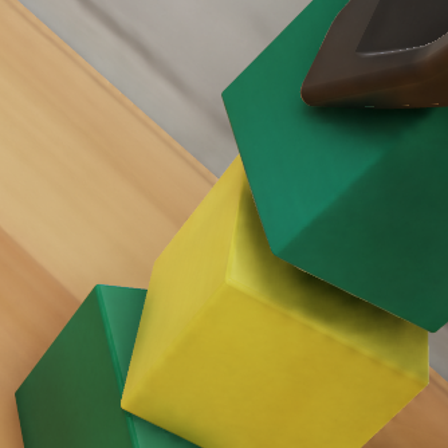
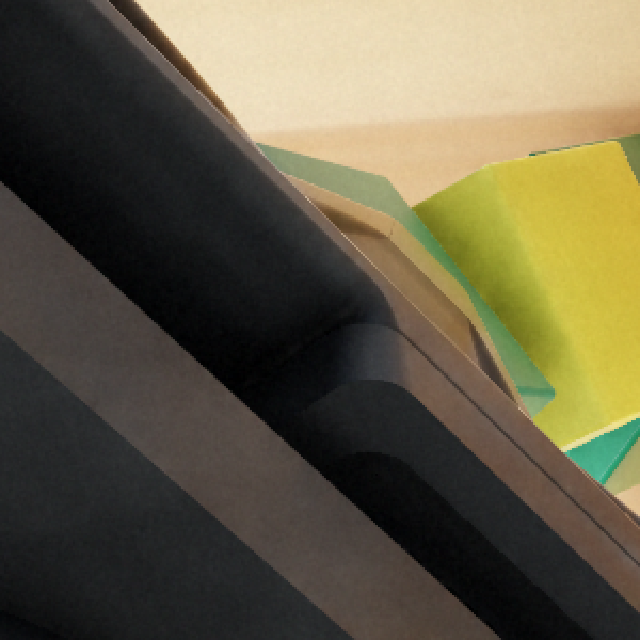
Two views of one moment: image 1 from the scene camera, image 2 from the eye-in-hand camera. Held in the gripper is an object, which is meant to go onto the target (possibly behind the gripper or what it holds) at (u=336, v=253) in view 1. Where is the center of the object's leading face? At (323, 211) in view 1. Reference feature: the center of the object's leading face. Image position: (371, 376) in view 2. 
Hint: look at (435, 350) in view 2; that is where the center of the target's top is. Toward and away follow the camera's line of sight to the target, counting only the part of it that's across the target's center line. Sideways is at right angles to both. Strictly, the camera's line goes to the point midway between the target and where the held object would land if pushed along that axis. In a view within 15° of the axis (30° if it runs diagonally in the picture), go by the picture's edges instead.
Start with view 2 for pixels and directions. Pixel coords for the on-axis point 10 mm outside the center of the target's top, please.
(383, 366)
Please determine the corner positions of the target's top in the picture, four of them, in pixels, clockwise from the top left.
(273, 282), (488, 160), (612, 424), (384, 531)
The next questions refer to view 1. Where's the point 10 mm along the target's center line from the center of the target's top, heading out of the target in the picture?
(379, 206)
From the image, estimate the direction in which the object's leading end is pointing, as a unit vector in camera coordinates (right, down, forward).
[-0.64, 0.67, 0.38]
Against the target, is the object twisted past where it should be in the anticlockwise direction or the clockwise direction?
anticlockwise
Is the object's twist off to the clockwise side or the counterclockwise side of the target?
counterclockwise
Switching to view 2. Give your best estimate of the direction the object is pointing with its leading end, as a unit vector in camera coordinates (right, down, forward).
[0.48, 0.10, 0.87]
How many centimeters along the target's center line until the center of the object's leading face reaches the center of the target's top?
0.49 cm
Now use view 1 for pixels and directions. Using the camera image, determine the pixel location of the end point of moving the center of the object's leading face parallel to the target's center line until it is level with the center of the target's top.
(303, 235)
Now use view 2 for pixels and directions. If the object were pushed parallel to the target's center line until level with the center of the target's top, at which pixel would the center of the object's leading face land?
(397, 368)
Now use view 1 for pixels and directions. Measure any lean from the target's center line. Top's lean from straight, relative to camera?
12° away from the camera.
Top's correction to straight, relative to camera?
12° toward the camera.
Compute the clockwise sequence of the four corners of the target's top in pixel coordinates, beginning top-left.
(250, 134), (430, 231), (432, 386), (225, 279)
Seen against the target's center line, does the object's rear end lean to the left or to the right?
right
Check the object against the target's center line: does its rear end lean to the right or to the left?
right
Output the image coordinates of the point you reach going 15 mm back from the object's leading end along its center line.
(405, 136)
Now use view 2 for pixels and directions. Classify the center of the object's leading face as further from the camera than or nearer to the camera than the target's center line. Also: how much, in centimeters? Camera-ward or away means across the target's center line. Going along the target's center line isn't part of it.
0.51 cm further
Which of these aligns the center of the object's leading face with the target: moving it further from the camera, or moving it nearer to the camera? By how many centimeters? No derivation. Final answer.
0.51 cm nearer
